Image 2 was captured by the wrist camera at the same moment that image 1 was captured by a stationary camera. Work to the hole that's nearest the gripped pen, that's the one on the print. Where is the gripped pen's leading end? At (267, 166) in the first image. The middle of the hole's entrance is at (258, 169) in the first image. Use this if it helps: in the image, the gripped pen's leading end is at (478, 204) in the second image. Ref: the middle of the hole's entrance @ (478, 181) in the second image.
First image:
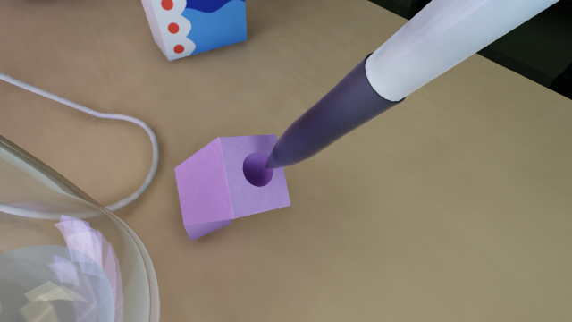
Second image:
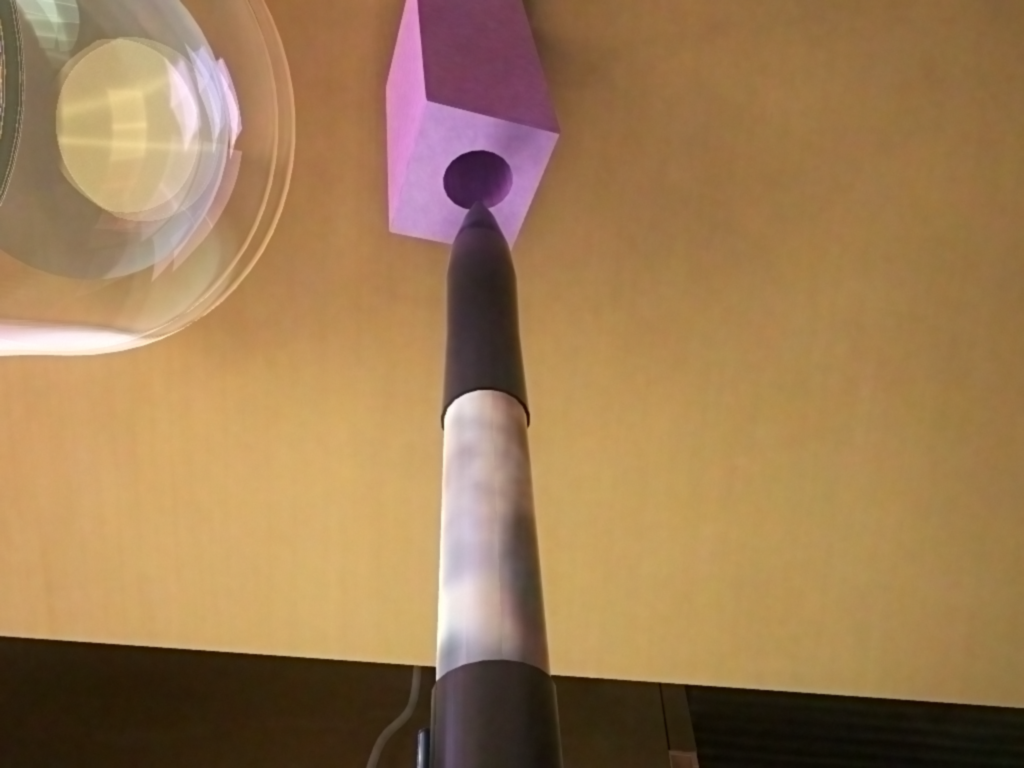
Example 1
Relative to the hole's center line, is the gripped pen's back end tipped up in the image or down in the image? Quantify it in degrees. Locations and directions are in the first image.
up, 7.9°
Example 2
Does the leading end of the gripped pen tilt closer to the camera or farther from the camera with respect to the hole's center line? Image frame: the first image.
farther
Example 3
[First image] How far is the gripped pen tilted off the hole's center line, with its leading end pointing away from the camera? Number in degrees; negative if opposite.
+5.0
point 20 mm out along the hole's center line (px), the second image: (490, 259)
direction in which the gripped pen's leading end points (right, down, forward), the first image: [-0.45, 0.31, 0.84]
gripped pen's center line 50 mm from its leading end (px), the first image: (384, 78)
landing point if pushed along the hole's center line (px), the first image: (257, 170)
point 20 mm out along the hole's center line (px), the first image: (294, 155)
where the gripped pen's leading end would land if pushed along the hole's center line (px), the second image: (475, 182)
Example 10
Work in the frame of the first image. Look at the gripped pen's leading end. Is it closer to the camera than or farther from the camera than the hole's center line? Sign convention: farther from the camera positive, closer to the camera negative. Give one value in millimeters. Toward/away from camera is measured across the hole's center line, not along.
-0.4
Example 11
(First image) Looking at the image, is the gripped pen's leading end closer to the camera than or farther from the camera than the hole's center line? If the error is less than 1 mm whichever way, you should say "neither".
neither
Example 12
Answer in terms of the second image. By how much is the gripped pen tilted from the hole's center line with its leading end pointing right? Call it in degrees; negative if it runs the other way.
+3.0
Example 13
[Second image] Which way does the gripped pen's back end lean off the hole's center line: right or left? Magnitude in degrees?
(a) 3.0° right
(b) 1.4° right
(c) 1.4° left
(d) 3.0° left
d
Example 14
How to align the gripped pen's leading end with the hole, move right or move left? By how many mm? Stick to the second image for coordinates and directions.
right, 0.5 mm
